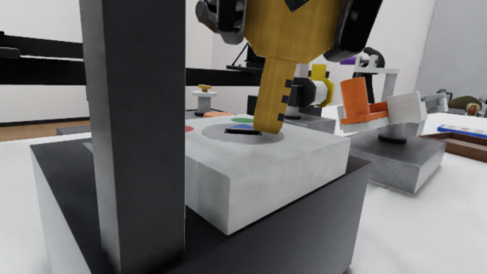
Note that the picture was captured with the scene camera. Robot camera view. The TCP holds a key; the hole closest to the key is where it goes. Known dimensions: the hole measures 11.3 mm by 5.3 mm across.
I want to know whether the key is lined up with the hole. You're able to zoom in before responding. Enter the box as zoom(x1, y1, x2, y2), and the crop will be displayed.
zoom(180, 20, 330, 170)
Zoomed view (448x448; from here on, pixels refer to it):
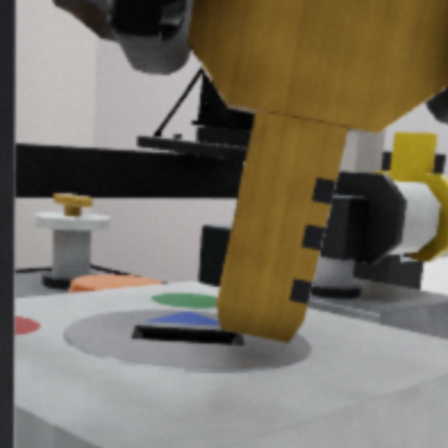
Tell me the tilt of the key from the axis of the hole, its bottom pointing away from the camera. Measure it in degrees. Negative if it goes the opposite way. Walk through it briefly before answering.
If it were straight, the key would be seen about 77° from end-on
It's seen about 79° from end-on
Its top leans 79 - 77 = 2° further from the camera, so its bottom points nearer to the camera
Answer: -2
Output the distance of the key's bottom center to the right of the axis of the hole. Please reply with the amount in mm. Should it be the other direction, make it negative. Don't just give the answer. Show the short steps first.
Bottom at (254, 335), hole at (188, 335)
Gap along the axis ≈ 1.6 mm
Pushed straight in, it lands at (253, 349)
Its miss has a component of 65.8 px to the right
Scale that way ≈ 8.47 px/mm
Offset = 65.8 / 8.47 = 7.8 mm
Answer: +7.8
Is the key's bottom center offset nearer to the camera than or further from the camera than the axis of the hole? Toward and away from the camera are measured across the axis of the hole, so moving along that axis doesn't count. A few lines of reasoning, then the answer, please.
Bottom at (254, 335), hole at (188, 335)
Gap along the axis ≈ 1.6 mm
Pushed straight in, it lands at (253, 349)
Its miss has a component of 9.3 px nearer to the camera
Scale that way ≈ 2.02 px/mm
Offset = 9.3 / 2.02 = 4.6 mm
Answer: Nearer
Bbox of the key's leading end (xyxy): [215, 325, 293, 346]
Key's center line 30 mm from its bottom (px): (313, 62)
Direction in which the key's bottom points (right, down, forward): [-0.19, 0.96, 0.23]
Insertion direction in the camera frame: [-0.06, 0.97, 0.25]
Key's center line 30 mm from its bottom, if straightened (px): (278, 56)
